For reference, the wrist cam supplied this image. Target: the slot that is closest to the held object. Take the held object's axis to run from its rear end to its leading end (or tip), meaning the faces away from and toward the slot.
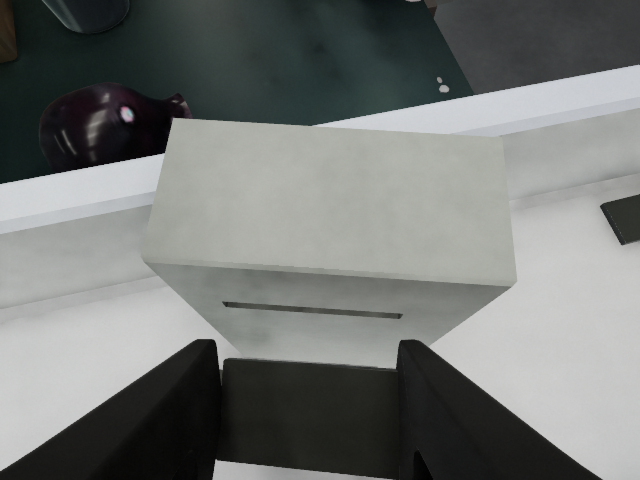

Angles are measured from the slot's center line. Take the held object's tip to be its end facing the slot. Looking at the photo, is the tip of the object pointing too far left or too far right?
It's pointing too far left.

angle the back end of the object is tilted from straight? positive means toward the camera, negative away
-13°

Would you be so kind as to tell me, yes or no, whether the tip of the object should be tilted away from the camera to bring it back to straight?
Yes
